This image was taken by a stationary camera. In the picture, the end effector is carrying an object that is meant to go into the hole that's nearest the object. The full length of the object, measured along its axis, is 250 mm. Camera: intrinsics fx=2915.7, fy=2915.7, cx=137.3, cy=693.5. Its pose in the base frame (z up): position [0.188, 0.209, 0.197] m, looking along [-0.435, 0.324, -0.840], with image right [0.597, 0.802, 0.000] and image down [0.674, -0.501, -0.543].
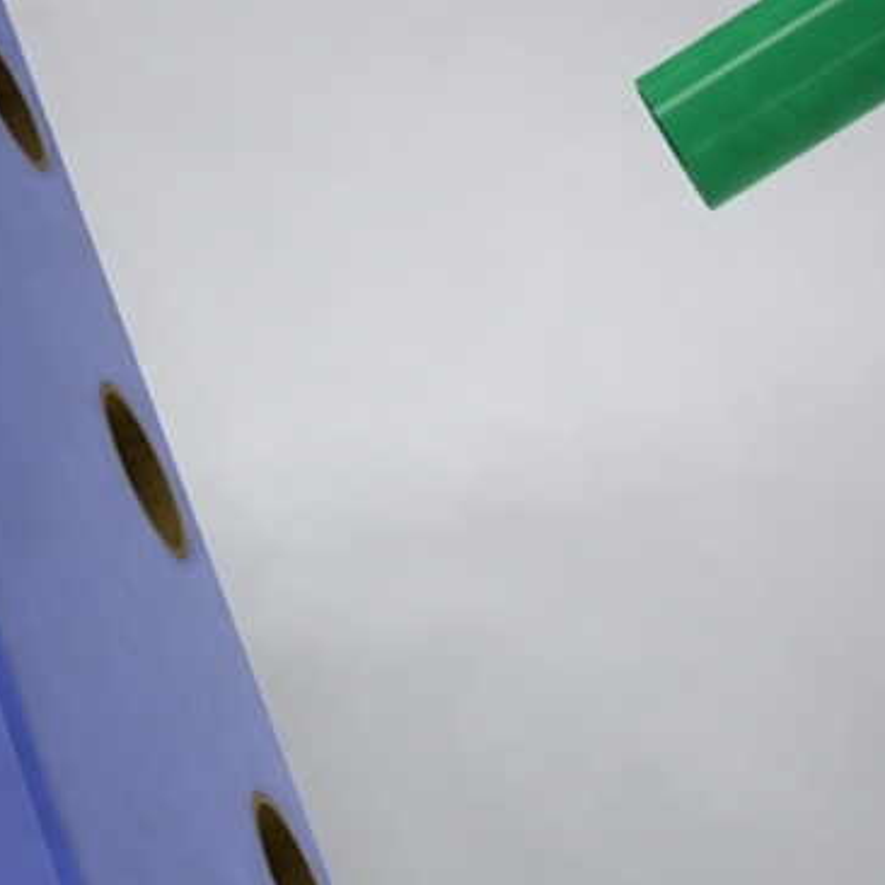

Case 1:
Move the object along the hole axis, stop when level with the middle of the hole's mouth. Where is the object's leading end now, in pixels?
[112, 418]

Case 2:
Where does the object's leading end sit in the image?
[672, 146]

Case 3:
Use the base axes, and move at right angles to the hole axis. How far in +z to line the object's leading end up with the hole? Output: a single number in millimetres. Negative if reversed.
-3.2

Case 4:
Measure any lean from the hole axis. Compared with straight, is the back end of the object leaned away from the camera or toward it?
Away from the camera

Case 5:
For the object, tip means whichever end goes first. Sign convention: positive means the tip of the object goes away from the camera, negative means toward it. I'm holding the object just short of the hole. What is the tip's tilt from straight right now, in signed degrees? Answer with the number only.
-2.4

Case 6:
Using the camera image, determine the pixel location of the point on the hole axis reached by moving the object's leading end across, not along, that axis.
[699, 204]

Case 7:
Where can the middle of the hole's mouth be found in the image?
[144, 470]

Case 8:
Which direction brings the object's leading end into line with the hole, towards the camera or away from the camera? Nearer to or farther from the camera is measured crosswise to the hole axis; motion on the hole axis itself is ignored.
Away

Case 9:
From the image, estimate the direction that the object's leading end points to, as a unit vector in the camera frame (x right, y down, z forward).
[-0.84, 0.50, 0.21]

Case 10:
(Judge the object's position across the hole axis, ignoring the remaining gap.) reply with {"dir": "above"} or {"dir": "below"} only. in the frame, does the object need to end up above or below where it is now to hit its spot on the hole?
{"dir": "below"}

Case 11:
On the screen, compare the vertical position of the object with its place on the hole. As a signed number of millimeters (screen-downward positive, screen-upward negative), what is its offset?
-3.5 mm

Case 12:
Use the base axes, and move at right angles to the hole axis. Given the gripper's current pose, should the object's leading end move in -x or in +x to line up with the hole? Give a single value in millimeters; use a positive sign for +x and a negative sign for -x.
2.2

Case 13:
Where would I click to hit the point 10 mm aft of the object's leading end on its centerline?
[833, 47]

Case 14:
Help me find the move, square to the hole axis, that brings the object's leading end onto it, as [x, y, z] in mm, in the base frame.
[2.2, 0.7, -3.2]

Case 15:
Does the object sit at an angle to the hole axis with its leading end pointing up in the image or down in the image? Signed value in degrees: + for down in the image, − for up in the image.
5.9

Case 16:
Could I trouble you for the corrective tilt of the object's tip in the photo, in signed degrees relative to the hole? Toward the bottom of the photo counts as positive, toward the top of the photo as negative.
-5.9°
